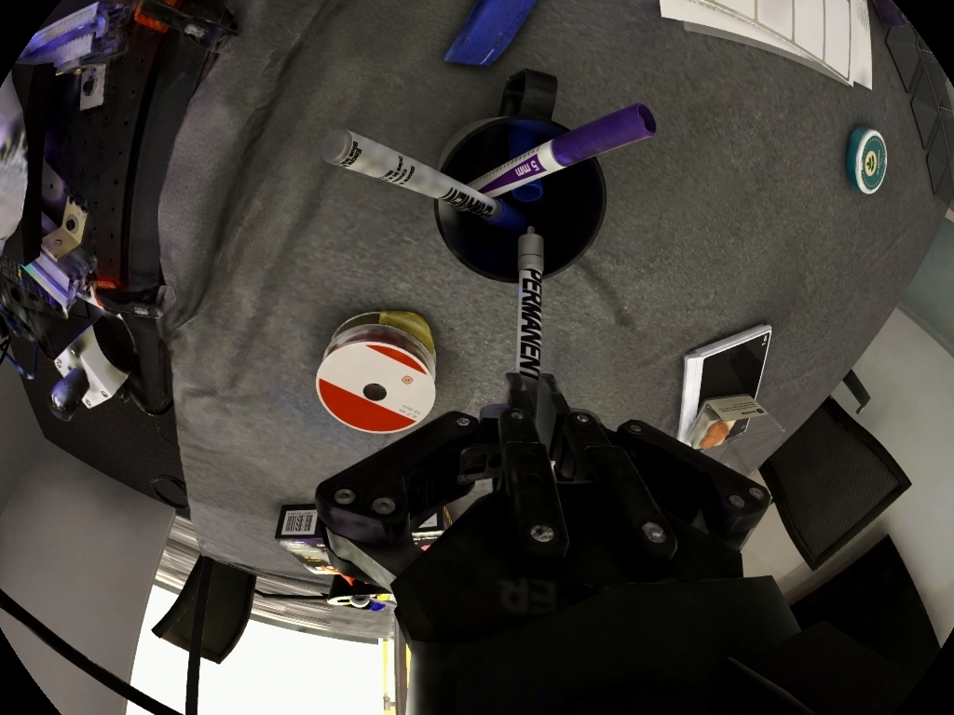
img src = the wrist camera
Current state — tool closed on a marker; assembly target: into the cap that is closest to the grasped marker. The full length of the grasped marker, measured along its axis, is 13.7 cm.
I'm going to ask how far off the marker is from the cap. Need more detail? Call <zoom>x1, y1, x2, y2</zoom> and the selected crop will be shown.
<zoom>450, 180, 600, 330</zoom>
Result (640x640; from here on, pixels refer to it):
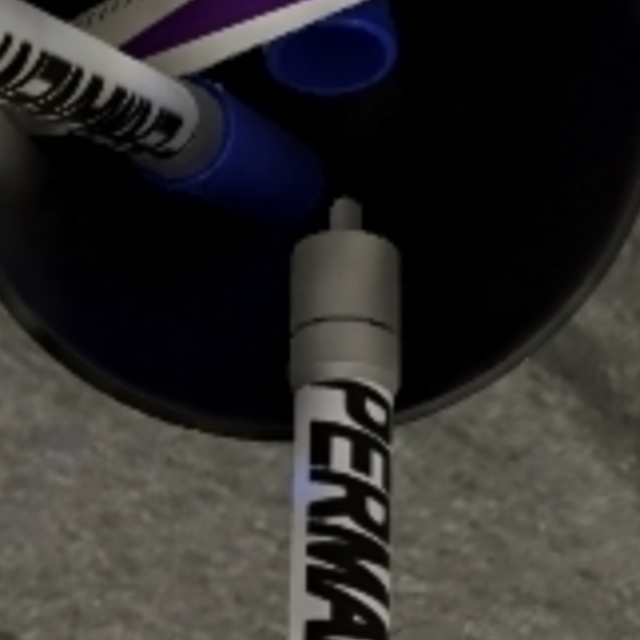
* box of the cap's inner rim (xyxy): [276, 24, 387, 89]
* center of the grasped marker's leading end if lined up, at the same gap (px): [346, 200]
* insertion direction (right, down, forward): [-0.02, -0.98, 0.21]
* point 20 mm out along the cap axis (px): [345, 186]
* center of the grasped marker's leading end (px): [346, 199]
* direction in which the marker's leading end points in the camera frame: [0.06, -0.98, 0.17]
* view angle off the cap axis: 53°
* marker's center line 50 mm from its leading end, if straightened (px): [378, 586]
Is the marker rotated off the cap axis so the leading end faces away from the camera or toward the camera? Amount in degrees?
toward, 2°
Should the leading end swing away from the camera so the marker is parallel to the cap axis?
yes
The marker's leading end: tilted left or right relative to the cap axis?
right
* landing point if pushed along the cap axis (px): [331, 56]
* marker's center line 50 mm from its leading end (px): [340, 591]
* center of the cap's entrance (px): [332, 57]
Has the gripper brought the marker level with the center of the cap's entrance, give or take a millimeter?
no
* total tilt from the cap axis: 5°
